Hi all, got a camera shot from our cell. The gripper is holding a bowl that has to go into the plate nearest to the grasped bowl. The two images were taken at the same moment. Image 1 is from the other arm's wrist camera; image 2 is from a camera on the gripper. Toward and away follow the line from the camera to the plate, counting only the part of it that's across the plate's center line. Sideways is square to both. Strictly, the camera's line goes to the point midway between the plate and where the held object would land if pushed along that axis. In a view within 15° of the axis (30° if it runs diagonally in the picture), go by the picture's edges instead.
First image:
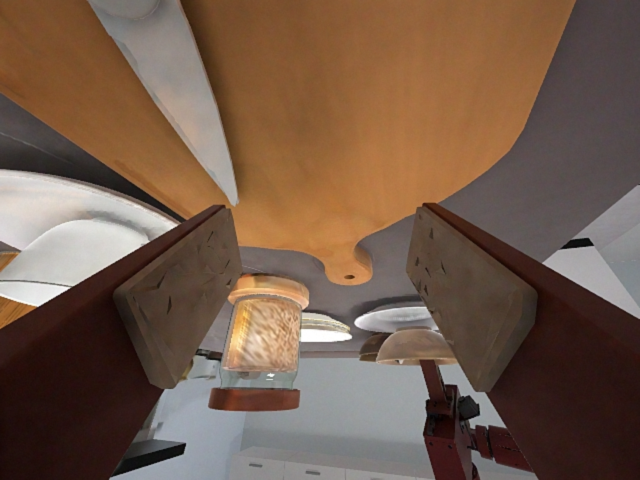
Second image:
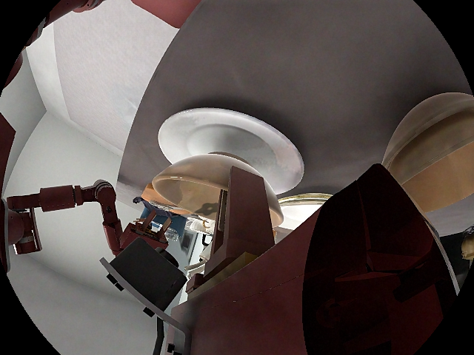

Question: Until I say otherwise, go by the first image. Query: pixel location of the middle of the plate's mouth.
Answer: (408, 322)
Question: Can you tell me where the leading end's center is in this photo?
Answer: (413, 329)
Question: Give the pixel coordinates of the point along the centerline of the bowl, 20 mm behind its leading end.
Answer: (415, 342)
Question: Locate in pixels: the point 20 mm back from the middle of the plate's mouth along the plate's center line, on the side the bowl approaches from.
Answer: (410, 335)
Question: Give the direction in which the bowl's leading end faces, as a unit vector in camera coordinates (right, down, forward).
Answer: [0.02, -0.84, 0.54]
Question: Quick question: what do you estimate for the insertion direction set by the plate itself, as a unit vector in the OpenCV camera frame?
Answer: [0.02, -0.84, 0.54]
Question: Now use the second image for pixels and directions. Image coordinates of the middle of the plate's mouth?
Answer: (226, 166)
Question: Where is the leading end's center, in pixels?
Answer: (228, 167)
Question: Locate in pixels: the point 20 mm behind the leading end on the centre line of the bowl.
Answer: (223, 184)
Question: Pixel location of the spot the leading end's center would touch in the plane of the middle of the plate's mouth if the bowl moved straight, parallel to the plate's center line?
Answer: (230, 161)
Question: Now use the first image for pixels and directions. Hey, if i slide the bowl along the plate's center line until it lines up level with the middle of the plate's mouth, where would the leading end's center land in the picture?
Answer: (412, 324)
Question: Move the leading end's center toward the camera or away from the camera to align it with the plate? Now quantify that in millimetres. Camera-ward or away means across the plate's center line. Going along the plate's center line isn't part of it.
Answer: 14.1 mm toward
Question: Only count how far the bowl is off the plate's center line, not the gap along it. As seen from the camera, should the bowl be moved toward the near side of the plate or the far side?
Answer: near
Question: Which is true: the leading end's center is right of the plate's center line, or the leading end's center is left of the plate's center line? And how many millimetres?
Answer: 5.1 mm right
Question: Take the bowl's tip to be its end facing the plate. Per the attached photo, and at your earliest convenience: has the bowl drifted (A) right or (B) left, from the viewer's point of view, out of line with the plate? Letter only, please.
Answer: A
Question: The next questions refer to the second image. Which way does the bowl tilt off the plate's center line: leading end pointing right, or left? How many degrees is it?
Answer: 0 degrees
